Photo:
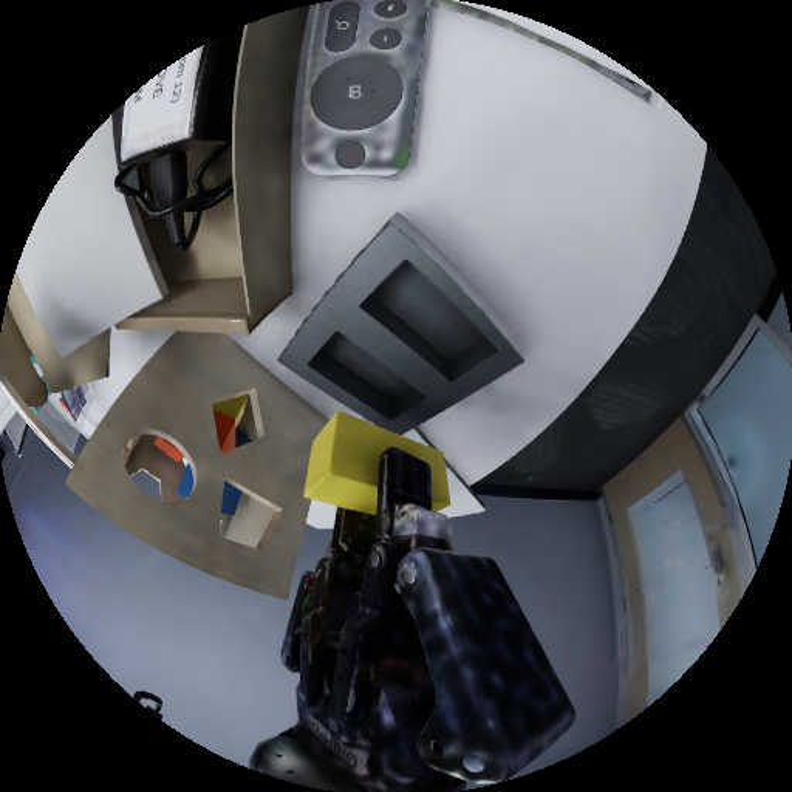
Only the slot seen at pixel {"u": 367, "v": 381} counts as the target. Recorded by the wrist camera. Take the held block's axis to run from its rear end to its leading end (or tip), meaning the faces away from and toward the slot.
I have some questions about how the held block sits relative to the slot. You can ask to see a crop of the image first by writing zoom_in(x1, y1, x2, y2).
zoom_in(270, 320, 500, 550)
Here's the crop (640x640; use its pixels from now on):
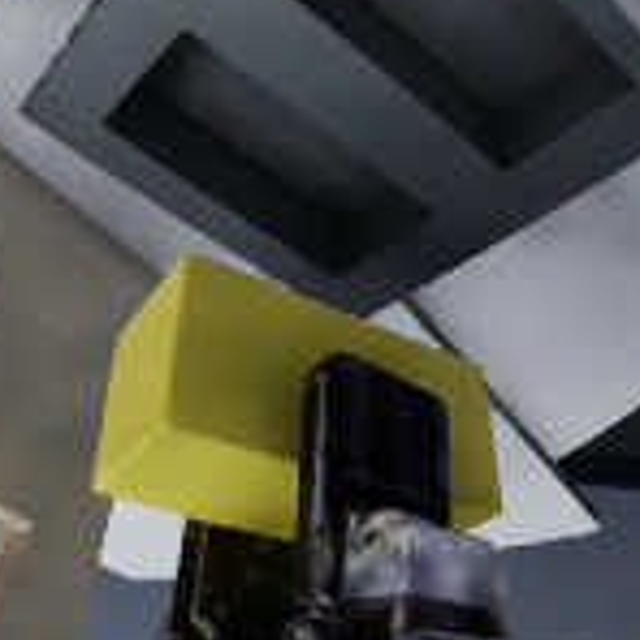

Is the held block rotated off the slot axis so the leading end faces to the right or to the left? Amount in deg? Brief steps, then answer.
Leading end at (304, 353)
10 mm back along its center line: (304, 403)
If it were straight, that would be at (296, 402)
The difference has a component of 7.5 px to the right
At about 6.13 px/mm, that's 7.5 / 6.13 = 1.2 mm
Its rear end leans asin(1.2 / 10) = 7° that way, so its leading end points to the left
So: 7° left

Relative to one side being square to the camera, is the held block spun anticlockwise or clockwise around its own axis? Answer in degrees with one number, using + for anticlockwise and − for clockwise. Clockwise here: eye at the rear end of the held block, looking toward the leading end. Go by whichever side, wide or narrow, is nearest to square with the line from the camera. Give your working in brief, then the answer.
Across its leading end, its midline runs from (149, 294) to (434, 397)
Square to the camera, that would run from (137, 348) to (472, 353)
So it's rolled about 32° clockwise
So: -32

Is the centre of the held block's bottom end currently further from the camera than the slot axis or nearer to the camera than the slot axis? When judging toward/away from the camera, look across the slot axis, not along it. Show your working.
Leading end at (304, 353), slot at (269, 169)
Gap along the axis ≈ 31.2 mm
Pushed straight in, it lands at (326, 222)
Its miss has a component of 40.1 px further from the camera
Scale that way ≈ 3.65 px/mm
Offset = 40.1 / 3.65 = 11.0 mm
So: further

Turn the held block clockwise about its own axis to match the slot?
yes
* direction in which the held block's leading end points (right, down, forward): [-0.02, -0.72, 0.69]
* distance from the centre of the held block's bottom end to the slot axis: 16.9 mm
